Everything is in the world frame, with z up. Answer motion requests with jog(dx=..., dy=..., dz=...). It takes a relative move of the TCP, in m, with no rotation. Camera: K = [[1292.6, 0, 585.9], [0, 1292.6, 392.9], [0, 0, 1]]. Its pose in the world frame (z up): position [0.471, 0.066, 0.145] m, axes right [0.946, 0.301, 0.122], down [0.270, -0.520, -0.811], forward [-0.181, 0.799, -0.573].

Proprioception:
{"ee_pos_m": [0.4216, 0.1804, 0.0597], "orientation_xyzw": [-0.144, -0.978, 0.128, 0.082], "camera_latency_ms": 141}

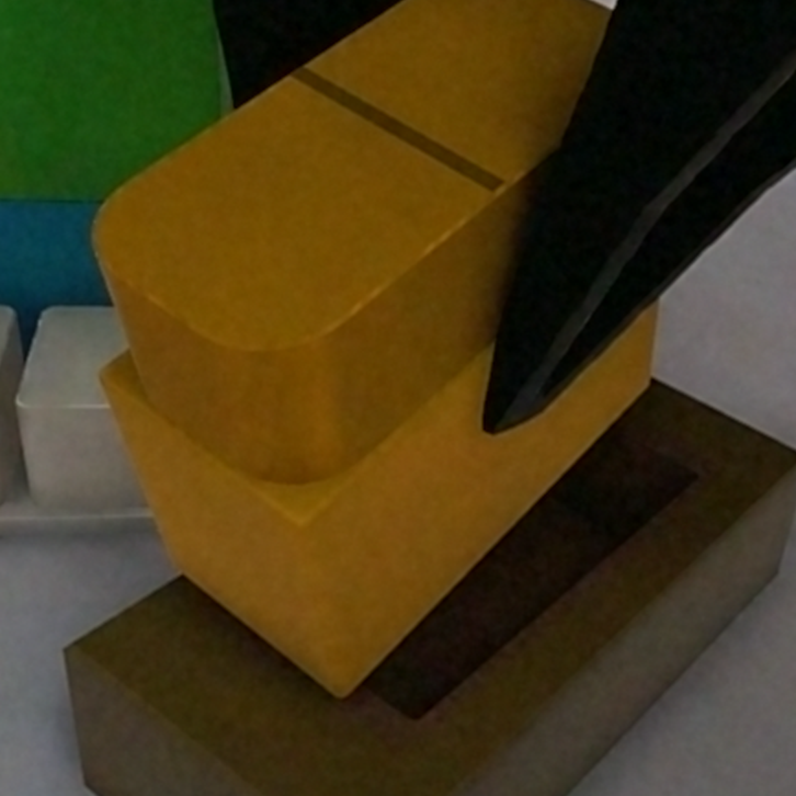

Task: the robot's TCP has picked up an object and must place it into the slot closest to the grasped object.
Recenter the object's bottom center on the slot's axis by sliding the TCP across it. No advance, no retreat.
jog(dx=0.0079, dy=0.0039, dz=0.0000)

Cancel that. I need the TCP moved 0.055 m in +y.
jog(dx=0.0000, dy=0.0550, dz=0.0000)
